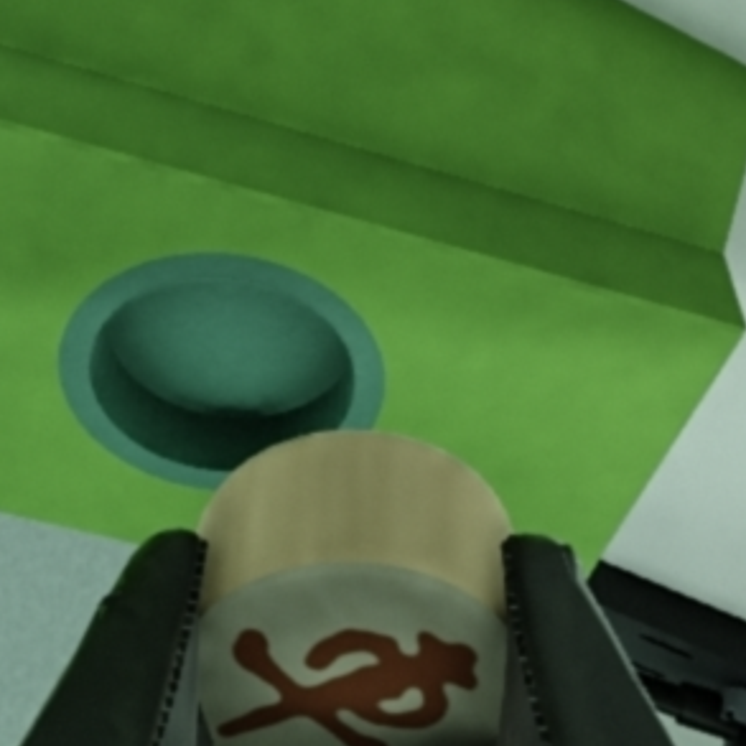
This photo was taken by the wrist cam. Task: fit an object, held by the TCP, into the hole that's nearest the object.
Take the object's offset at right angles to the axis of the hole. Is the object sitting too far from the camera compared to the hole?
No

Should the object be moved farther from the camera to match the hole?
Yes

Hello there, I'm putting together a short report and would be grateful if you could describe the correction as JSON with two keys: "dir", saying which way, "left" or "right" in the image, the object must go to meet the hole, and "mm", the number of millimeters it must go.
{"dir": "left", "mm": 13.5}

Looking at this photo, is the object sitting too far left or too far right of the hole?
It's sitting too far right.

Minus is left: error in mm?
13.5 mm

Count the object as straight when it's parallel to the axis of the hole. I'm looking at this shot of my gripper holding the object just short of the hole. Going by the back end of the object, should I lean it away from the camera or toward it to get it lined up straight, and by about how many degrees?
Away from the camera, 4°

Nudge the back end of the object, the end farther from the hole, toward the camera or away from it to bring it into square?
Away from it

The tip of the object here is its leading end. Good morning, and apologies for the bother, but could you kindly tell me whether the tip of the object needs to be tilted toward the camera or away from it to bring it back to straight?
Toward
